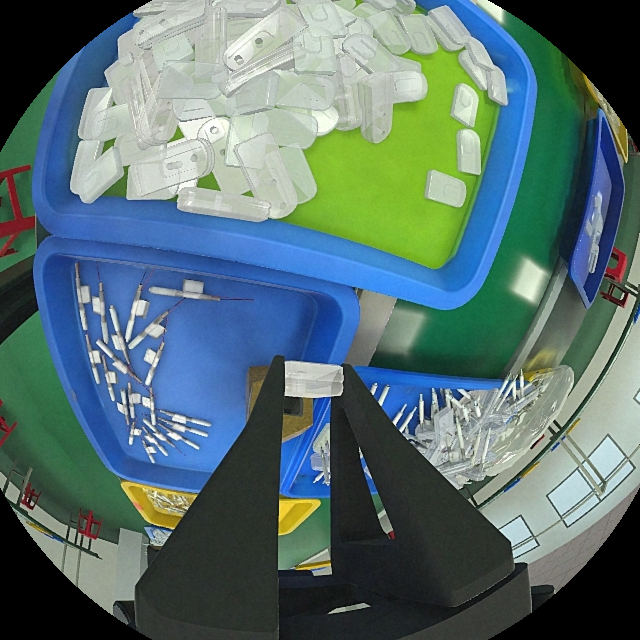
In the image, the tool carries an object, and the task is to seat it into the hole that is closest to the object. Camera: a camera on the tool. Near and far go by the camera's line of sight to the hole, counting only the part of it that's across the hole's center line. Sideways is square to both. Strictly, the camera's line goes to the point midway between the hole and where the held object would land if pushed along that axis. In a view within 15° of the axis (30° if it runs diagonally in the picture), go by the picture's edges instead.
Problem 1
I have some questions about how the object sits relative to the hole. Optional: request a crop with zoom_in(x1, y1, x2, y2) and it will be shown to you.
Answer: zoom_in(170, 280, 370, 480)
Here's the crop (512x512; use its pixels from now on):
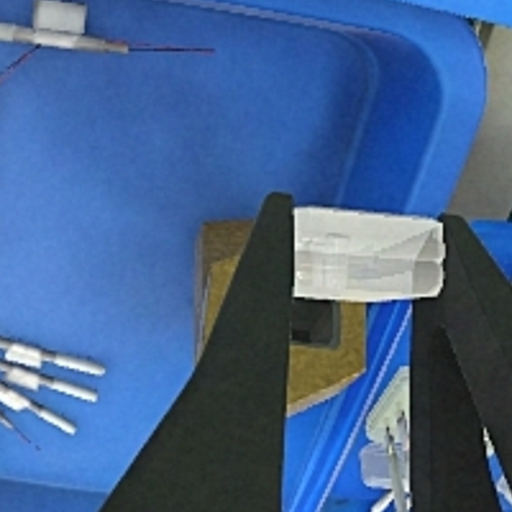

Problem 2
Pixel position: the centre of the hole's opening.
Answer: (287, 317)

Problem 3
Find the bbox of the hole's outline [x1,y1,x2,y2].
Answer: [238, 288, 334, 345]

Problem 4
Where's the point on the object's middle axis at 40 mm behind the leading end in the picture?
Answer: (356, 256)

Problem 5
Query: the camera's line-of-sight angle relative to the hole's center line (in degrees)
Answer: 21°

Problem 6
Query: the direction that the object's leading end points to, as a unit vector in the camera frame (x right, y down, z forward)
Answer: [-0.24, 0.32, 0.92]

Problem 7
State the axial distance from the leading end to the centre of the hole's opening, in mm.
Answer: 36.0 mm

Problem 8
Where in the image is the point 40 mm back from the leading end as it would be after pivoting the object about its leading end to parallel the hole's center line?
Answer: (380, 169)

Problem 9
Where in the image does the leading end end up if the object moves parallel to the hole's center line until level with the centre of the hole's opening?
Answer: (284, 327)

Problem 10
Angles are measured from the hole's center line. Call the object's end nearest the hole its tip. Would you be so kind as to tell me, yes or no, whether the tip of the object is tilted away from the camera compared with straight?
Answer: Yes

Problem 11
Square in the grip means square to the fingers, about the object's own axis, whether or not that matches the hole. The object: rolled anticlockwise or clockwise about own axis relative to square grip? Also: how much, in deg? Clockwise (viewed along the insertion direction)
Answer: anticlockwise, 1°

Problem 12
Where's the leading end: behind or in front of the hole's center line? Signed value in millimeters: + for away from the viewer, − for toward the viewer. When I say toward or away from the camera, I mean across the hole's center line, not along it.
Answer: -2.8
